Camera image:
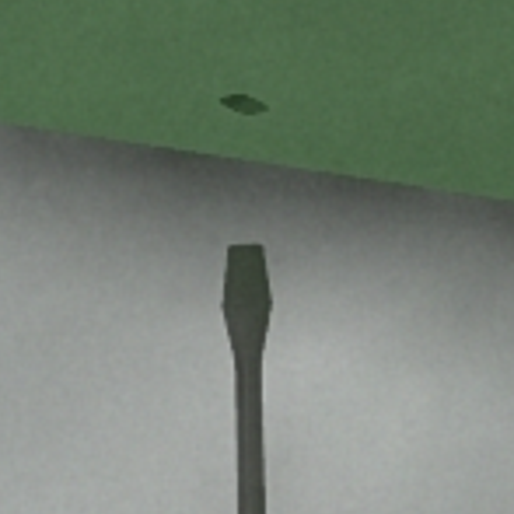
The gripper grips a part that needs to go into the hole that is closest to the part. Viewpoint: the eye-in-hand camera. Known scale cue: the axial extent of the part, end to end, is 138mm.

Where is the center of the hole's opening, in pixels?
[244, 104]

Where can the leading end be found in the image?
[245, 244]

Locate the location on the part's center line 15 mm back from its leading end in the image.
[248, 363]

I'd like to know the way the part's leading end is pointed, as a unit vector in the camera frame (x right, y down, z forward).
[0.03, -0.64, 0.77]

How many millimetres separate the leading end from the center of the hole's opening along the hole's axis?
18.6 mm

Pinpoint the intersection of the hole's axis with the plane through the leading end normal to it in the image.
[197, 220]

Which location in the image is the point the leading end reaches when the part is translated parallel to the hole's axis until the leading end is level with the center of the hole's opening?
[287, 127]

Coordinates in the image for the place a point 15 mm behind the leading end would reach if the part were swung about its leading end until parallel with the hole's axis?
[205, 355]

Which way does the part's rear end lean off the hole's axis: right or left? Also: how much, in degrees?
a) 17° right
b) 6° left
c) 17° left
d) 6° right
a

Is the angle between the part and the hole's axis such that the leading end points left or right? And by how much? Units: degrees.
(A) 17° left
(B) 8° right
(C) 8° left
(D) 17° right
A
